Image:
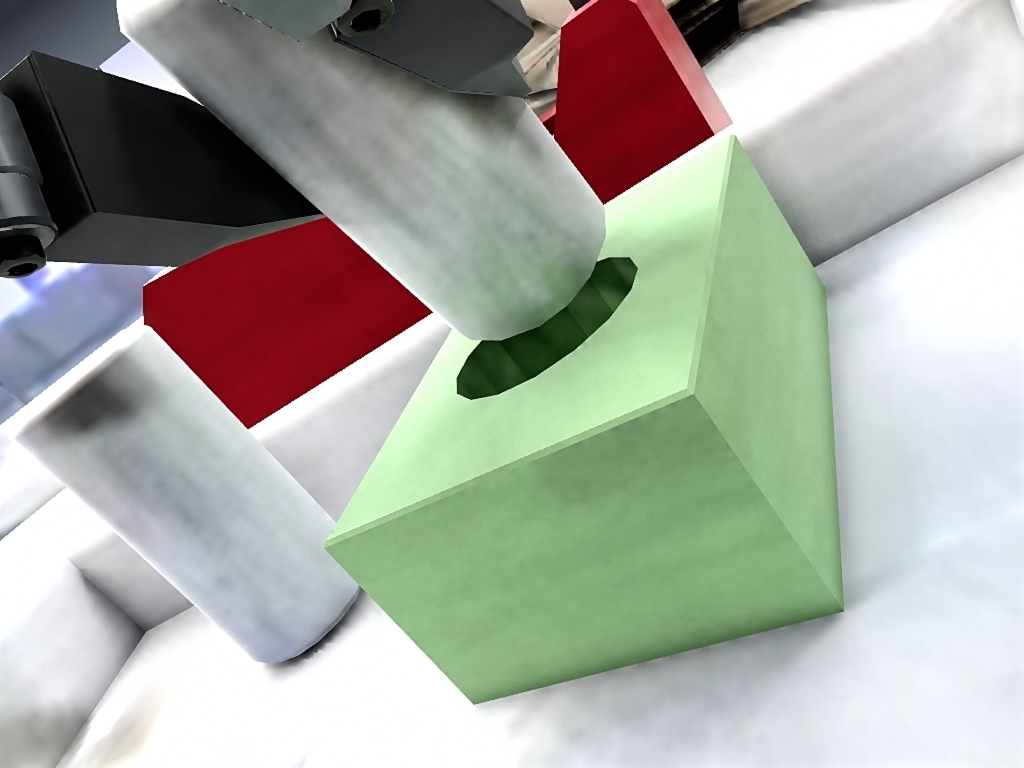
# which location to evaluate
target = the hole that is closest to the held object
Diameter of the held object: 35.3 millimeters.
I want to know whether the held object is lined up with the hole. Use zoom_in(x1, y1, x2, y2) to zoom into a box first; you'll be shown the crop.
zoom_in(150, 0, 730, 580)
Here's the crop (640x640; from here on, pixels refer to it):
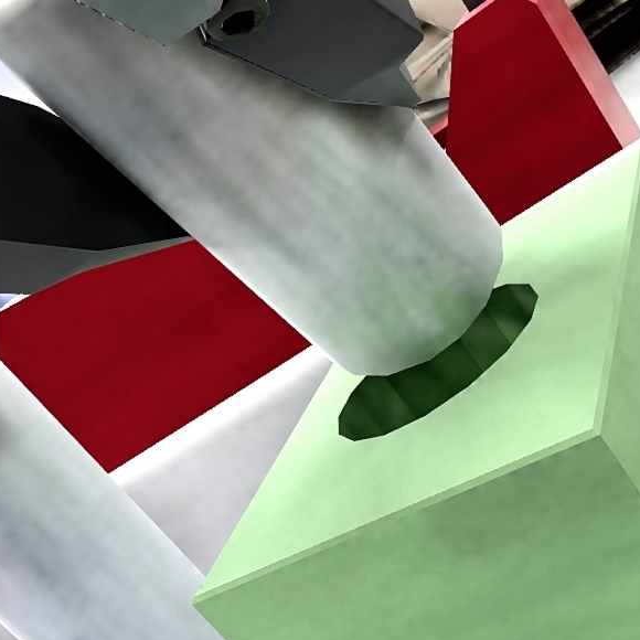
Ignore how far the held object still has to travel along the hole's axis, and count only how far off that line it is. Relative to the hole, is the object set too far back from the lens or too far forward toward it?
Too far back from the lens, 12.4 mm.
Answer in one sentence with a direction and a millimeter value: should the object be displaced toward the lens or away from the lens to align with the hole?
It should be displaced 12.4 mm toward the lens.
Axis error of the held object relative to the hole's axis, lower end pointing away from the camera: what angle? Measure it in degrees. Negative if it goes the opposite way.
24
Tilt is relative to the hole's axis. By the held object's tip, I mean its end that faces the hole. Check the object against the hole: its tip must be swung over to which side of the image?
Left
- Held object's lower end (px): (415, 292)
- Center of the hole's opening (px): (434, 358)
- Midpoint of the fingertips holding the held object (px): (311, 159)
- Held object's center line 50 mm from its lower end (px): (214, 73)
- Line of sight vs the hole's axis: 72 degrees
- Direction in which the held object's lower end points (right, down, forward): [0.54, 0.49, 0.69]
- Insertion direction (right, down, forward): [0.58, 0.74, 0.34]
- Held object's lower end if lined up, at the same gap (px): (407, 322)
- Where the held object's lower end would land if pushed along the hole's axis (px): (440, 326)
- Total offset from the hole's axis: 13.0 mm
